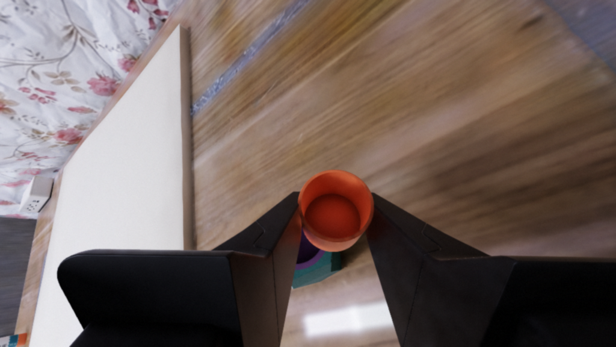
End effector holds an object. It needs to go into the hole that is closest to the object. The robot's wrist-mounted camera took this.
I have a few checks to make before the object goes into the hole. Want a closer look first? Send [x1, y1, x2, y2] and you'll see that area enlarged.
[240, 117, 470, 347]
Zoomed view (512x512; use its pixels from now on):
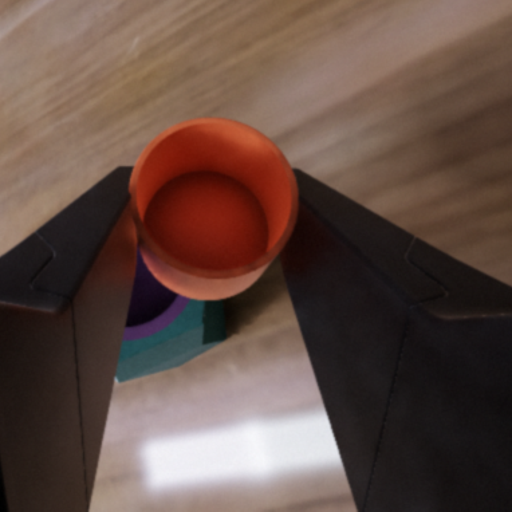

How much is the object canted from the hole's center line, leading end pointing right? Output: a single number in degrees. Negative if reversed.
-1

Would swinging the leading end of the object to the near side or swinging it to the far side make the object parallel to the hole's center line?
Near side

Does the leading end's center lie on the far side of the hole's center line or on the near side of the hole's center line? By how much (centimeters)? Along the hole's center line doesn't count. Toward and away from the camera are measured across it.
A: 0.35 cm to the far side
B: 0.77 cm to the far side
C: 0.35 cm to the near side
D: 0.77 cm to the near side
D

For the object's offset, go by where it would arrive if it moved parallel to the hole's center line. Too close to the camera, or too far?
Too close.

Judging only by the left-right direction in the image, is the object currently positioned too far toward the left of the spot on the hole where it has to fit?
No

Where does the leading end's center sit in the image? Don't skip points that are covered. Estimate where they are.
[204, 231]

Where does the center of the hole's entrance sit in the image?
[125, 266]

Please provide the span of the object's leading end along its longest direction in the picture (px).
137 px

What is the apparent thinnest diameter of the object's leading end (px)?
131 px

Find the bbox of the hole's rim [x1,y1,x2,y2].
[66, 212, 185, 327]

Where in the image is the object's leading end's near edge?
[215, 301]

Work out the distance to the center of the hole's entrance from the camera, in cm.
15.3 cm

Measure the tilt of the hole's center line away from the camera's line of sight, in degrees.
22°

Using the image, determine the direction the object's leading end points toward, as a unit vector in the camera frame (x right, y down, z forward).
[0.03, 0.44, 0.90]

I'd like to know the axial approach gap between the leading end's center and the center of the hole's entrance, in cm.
3.41 cm

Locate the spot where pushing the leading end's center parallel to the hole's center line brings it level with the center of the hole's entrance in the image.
[202, 285]

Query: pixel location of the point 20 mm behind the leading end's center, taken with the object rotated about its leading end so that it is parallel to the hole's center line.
[207, 185]

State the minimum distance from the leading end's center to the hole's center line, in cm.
2.09 cm
